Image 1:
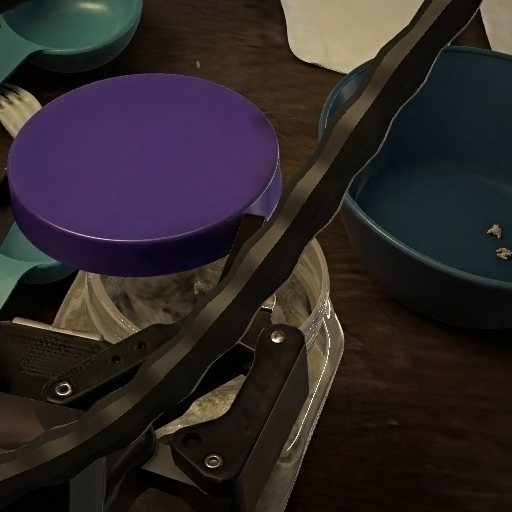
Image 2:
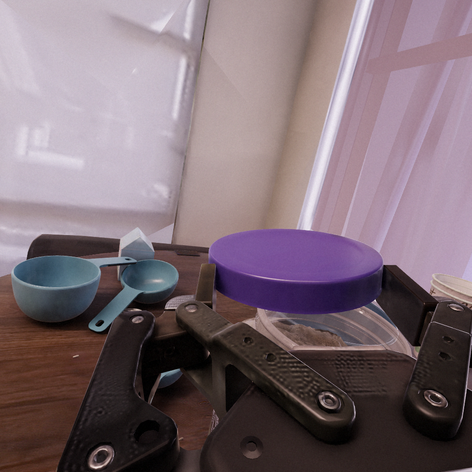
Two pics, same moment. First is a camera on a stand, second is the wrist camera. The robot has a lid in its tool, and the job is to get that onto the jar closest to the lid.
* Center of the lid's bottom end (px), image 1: (146, 184)
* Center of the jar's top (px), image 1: (211, 263)
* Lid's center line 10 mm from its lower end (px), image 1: (144, 161)
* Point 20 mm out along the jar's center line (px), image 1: (220, 224)
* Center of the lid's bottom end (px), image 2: (291, 272)
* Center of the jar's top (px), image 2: (332, 319)
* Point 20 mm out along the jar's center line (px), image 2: (342, 288)
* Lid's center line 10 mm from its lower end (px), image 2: (292, 255)
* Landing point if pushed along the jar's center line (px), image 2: (281, 306)
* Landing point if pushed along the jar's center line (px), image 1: (139, 227)
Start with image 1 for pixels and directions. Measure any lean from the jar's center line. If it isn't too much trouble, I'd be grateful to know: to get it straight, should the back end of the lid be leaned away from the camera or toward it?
Toward
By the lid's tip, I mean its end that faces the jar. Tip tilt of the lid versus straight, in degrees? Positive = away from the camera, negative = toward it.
-3°
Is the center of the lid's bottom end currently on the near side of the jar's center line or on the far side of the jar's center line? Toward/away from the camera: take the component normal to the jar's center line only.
Far side
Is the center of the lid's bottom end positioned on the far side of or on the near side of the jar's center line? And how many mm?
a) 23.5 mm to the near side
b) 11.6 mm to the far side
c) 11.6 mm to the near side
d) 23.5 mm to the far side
b
